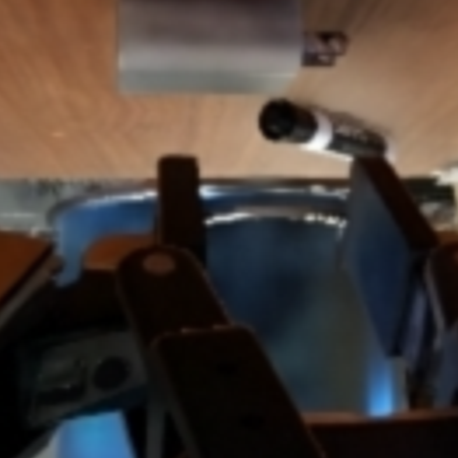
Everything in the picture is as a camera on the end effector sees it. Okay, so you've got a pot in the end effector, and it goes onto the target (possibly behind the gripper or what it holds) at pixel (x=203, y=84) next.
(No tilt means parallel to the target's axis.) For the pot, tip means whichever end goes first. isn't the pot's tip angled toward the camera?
no
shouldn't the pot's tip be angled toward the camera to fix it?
yes
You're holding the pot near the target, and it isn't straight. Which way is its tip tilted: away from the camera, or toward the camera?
away
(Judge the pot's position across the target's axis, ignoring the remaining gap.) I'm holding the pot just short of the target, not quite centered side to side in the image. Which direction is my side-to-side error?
Rightward.
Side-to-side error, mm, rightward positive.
7 mm
